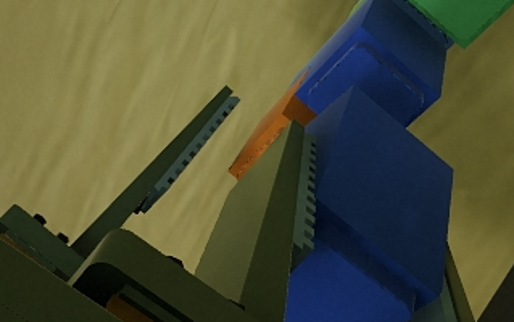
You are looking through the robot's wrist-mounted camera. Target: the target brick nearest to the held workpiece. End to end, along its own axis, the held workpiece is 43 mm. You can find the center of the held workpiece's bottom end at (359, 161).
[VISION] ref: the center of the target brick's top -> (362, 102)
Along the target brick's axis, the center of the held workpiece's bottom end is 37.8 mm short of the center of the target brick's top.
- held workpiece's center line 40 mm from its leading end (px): (324, 289)
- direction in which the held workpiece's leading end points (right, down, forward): [0.25, -0.51, 0.83]
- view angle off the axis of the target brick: 27°
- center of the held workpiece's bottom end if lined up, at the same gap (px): (338, 168)
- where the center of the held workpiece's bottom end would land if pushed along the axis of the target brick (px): (380, 96)

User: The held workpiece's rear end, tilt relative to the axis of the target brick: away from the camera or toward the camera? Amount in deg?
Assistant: away, 8°

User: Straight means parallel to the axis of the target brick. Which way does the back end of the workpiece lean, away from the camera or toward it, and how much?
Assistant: Away from the camera, 8 degrees.

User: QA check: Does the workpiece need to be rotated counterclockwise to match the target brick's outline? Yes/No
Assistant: Yes

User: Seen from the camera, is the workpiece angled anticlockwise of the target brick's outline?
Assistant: No

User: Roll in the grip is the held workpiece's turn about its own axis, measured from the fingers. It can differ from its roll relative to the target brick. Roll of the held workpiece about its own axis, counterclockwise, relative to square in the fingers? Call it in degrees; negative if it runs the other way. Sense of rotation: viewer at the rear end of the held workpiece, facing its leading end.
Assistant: -2

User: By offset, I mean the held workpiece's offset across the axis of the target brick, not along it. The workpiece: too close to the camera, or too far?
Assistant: Too close

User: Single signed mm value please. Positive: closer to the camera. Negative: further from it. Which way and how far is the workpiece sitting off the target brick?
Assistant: 4
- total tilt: 8°
